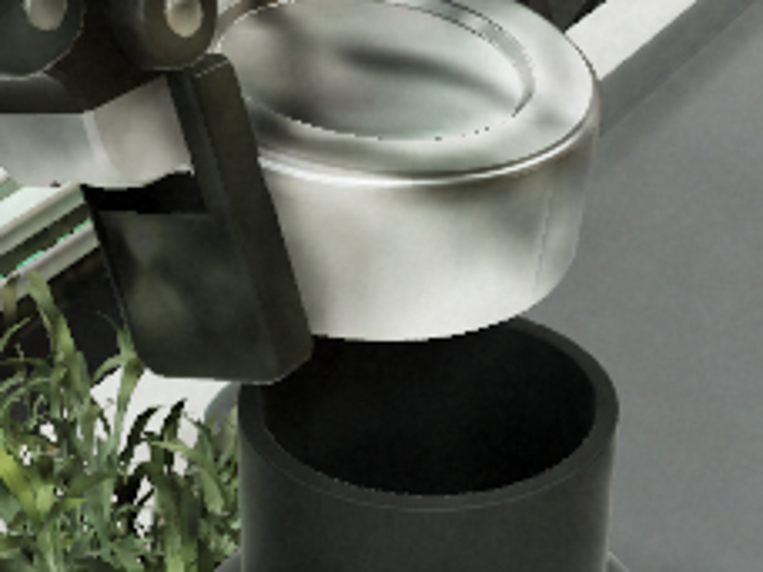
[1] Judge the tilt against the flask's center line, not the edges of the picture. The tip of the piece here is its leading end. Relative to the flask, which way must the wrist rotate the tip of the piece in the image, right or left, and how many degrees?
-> Right, 5.8 degrees
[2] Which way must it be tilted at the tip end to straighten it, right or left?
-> right
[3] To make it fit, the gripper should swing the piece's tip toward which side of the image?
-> Right
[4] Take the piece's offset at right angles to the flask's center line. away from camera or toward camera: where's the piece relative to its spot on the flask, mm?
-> away from camera, 8.2 mm
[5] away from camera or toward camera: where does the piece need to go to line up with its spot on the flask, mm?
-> toward camera, 8.2 mm
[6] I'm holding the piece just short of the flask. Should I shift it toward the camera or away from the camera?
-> I should shift it toward the camera.
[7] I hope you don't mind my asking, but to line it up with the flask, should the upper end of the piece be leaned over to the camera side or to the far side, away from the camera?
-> Far side
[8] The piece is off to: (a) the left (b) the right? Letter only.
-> a
